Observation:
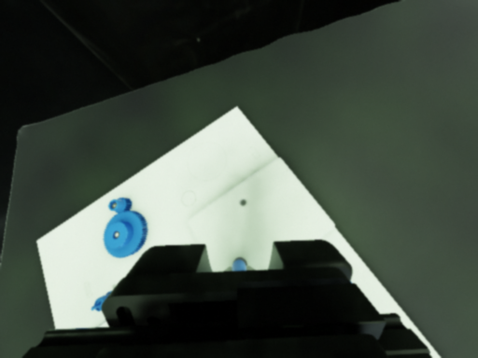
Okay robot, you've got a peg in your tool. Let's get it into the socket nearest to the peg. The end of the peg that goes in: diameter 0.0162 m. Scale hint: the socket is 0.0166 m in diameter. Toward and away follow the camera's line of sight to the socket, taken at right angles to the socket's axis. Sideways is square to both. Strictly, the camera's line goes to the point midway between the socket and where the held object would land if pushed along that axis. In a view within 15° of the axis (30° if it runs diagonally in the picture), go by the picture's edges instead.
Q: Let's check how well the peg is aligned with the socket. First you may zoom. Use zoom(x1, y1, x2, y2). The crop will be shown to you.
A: zoom(190, 200, 290, 300)
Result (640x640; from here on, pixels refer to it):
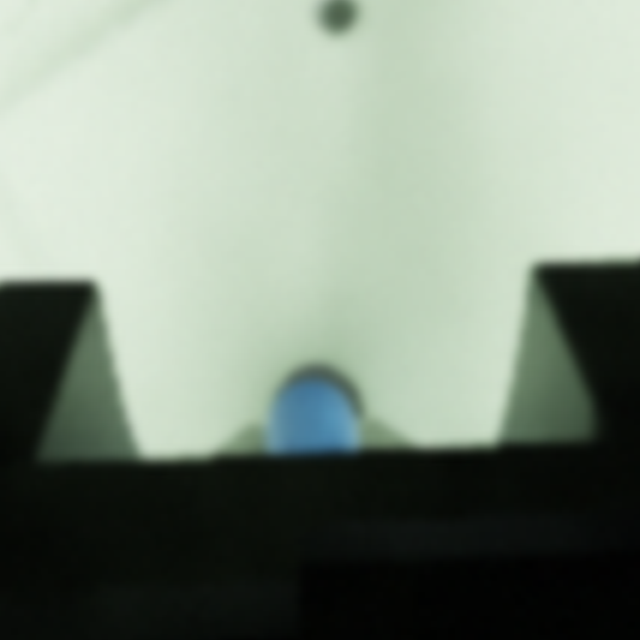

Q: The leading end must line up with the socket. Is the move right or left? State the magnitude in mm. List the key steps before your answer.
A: Leading end at (311, 426), socket at (318, 413)
Gap along the axis ≈ 5.0 mm
Pushed straight in, it lands at (314, 415)
Its miss has a component of 2.5 px left
Scale that way ≈ 5.58 px/mm
Offset = 2.5 / 5.58 = 0.4 mm
Final answer: right, 0.4 mm

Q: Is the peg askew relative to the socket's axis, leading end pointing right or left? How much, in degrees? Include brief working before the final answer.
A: Leading end at (311, 426)
10 mm back along its center line: (311, 448)
If it were straight, that would be at (303, 448)
The difference has a component of 7.9 px right
At about 6.11 px/mm, that's 7.9 / 6.11 = 1.3 mm
Its rear end leans asin(1.3 / 10) = 7° that way, so its leading end points left
Final answer: left, 7°

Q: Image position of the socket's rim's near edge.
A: (334, 367)

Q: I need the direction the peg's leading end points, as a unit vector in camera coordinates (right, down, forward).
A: [-0.01, 0.22, 0.98]
